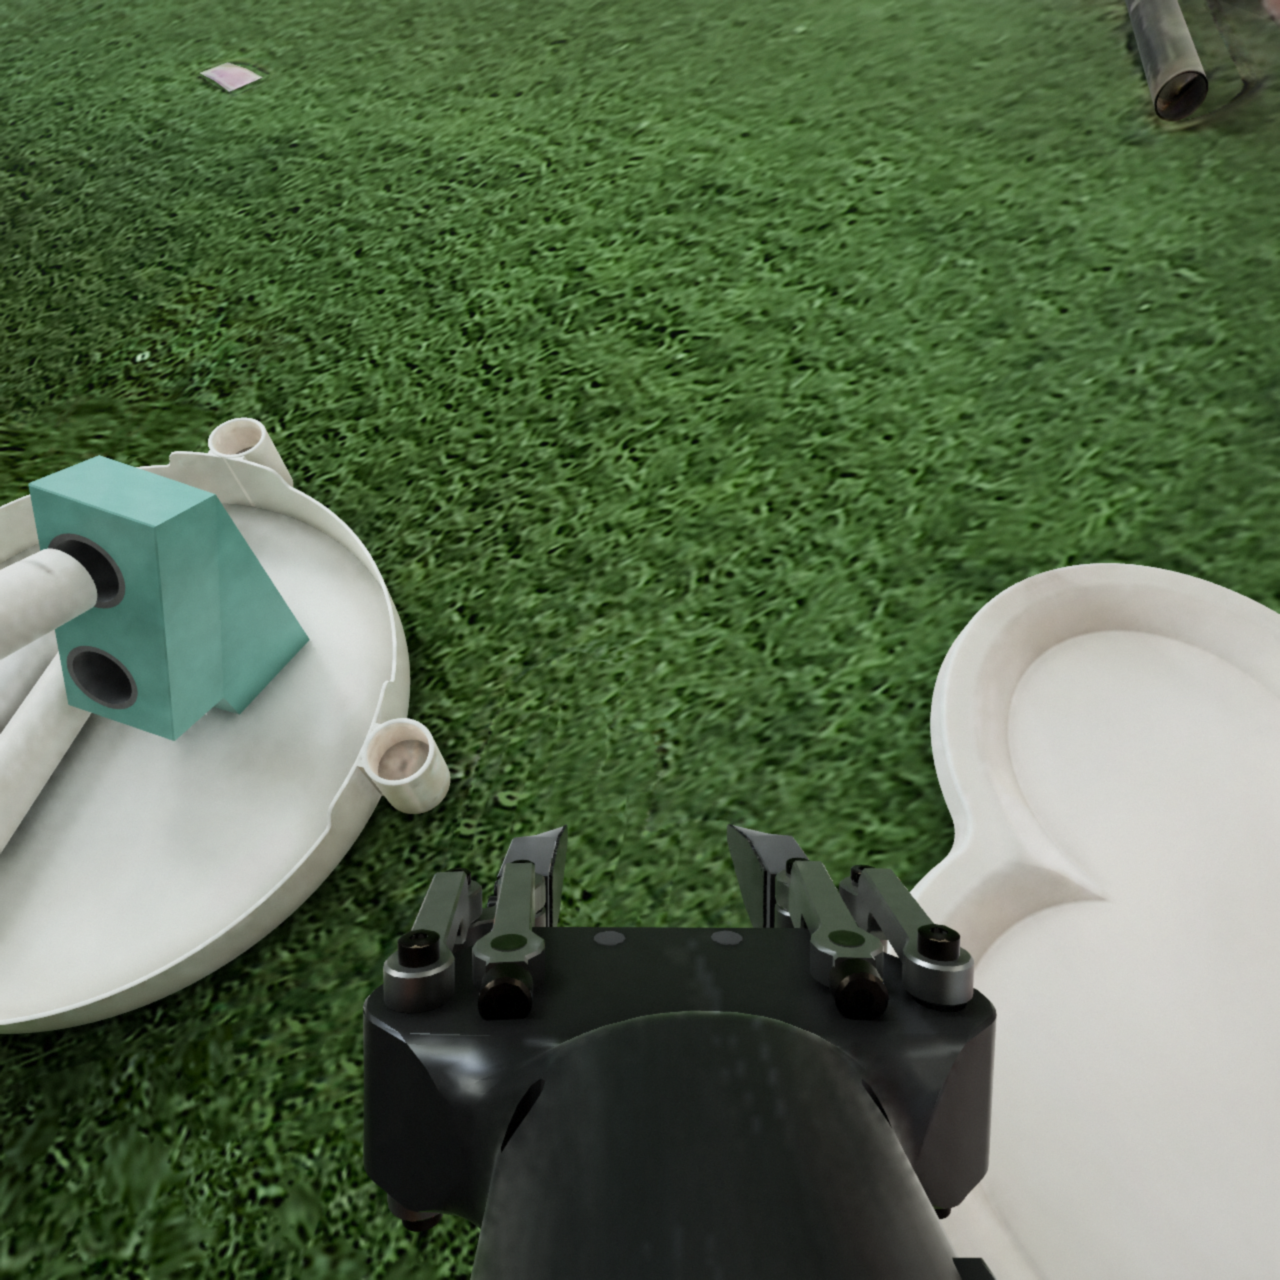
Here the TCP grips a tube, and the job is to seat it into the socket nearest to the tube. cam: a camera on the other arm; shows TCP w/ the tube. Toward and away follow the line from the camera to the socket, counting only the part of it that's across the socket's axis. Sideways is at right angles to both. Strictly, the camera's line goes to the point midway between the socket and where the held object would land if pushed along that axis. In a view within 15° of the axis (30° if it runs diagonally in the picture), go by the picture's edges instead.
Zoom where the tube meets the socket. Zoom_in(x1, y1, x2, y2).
zoom_in(0, 470, 180, 650)
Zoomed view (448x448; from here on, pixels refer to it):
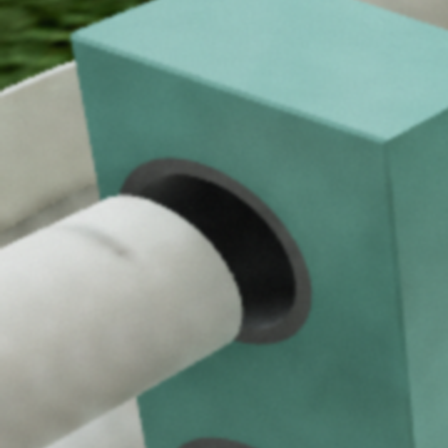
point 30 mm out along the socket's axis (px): [70, 333]
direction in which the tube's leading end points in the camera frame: [0.24, -0.51, 0.83]
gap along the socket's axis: 8.2 mm
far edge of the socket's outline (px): [164, 281]
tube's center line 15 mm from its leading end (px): [90, 313]
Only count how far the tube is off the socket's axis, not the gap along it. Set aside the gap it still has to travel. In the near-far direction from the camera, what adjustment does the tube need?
Move it nearer the camera.
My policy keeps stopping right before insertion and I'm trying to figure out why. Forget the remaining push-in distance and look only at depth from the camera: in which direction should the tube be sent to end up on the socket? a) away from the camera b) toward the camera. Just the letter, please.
b
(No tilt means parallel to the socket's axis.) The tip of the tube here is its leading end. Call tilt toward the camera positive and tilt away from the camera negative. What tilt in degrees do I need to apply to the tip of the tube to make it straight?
-3°
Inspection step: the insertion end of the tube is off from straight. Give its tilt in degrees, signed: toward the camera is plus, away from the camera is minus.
3°
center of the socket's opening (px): [215, 253]
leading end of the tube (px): [166, 273]
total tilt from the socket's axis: 3°
